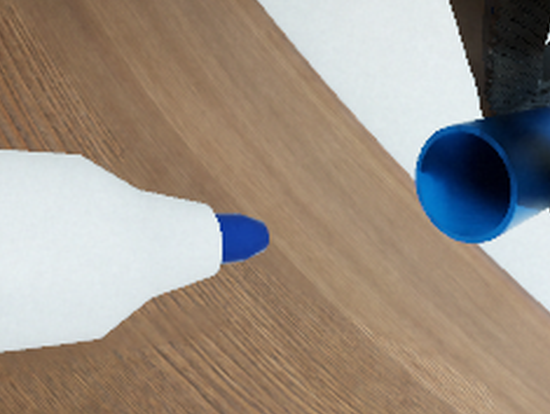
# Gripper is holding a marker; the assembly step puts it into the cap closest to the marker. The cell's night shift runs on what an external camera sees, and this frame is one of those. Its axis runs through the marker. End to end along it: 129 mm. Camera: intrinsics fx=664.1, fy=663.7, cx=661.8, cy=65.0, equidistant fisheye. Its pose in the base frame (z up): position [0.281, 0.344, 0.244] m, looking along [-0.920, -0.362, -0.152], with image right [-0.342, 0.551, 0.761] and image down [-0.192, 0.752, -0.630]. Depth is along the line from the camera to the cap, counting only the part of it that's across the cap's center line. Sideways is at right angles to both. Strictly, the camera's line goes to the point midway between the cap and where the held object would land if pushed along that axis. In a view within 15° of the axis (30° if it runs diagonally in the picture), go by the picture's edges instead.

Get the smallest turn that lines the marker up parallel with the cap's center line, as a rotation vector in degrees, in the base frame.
[1, 0, 11]
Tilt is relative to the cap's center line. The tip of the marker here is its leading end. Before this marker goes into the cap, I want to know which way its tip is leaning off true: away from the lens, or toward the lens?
Toward the lens
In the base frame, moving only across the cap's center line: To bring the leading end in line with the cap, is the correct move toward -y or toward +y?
+y
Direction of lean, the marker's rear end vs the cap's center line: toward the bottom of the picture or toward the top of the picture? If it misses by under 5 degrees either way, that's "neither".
Up
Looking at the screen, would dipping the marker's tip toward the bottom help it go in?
No
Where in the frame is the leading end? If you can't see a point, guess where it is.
(267, 234)
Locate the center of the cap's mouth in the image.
(463, 185)
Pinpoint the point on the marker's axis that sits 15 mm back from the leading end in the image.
(111, 245)
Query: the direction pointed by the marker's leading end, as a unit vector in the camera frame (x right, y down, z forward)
[0.36, 0.11, 0.93]
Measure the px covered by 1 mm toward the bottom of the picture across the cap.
8.0
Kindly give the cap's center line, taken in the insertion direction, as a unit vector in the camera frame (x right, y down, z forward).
[0.25, -0.03, 0.97]
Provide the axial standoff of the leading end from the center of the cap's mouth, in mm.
32
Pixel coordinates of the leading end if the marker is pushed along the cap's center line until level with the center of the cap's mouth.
(457, 173)
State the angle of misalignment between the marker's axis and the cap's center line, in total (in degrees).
11
